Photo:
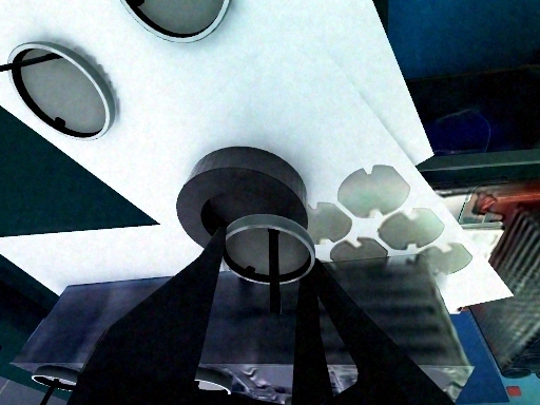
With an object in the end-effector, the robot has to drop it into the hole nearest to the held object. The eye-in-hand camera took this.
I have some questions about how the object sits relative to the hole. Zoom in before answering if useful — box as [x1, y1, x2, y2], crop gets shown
[130, 90, 380, 340]
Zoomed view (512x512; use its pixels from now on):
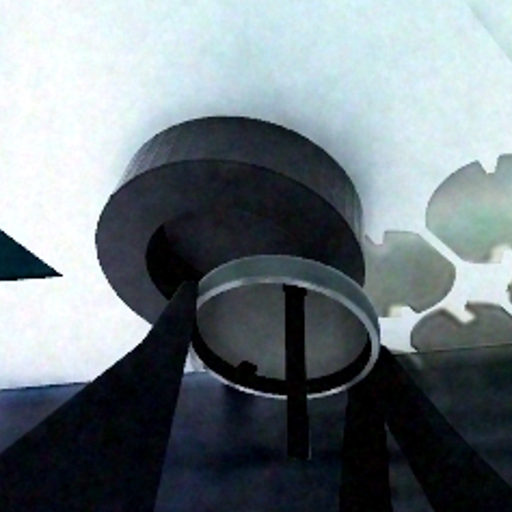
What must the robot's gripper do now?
Shift the object 0.0168 m to the left and 0.0117 m further from the camera. Then guide it straight in.
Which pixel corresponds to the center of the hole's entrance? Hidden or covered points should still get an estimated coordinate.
(228, 273)
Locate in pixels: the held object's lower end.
(283, 316)
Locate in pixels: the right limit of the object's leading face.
(371, 332)
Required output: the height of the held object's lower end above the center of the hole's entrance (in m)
0.0220
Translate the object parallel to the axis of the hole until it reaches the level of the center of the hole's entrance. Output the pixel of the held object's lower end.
(291, 256)
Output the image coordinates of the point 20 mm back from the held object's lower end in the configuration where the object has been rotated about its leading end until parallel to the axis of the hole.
(274, 385)
